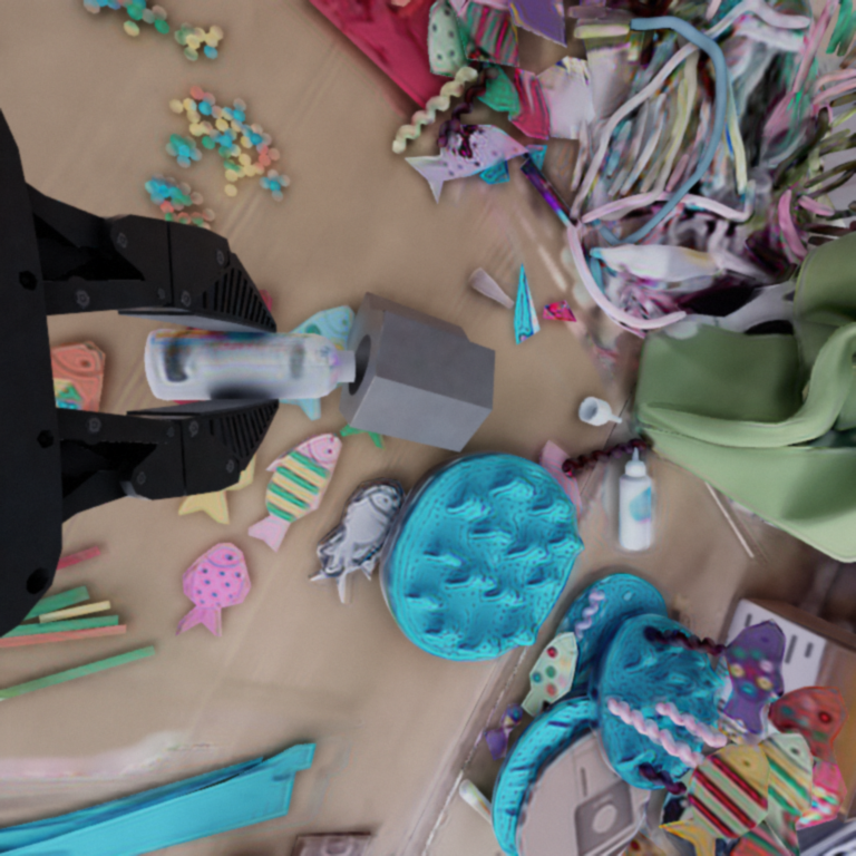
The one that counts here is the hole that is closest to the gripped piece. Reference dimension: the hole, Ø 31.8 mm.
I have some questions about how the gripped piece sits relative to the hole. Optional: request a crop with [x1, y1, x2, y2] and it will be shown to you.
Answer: [190, 160, 520, 490]
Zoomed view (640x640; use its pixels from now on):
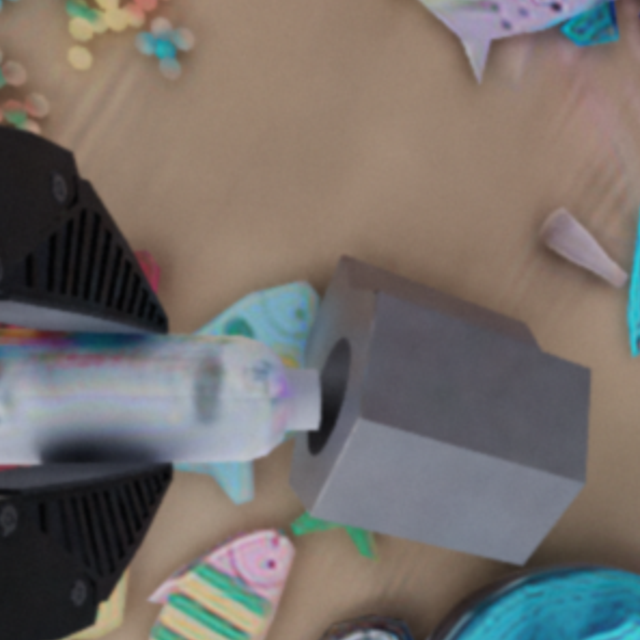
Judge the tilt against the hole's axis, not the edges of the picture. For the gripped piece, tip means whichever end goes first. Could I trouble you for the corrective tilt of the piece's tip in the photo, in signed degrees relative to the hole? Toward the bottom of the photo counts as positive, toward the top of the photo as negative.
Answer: +15.9°
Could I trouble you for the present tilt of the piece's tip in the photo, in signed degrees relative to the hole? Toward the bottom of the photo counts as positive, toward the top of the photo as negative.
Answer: -15.9°
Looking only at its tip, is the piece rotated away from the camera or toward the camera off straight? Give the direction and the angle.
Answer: Toward the camera, 4.8°
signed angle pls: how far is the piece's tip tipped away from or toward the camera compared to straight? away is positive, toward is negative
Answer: -4.8°
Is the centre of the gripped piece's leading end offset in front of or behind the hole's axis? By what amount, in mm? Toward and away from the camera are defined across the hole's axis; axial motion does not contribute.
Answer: Hard to tell from this view: somewhere between 5.0 mm in front and 6.0 mm behind. I'd look again from closer, or from another side.
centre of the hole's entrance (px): [328, 396]
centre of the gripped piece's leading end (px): [316, 399]
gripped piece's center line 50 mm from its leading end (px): [106, 398]
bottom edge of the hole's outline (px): [312, 455]
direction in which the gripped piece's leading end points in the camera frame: [0.95, -0.04, 0.30]
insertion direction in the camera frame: [0.88, 0.22, 0.42]
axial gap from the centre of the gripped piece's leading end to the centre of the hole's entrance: 3.4 mm
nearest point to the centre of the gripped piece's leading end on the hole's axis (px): [315, 392]
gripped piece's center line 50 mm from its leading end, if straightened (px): [111, 339]
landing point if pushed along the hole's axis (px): [328, 403]
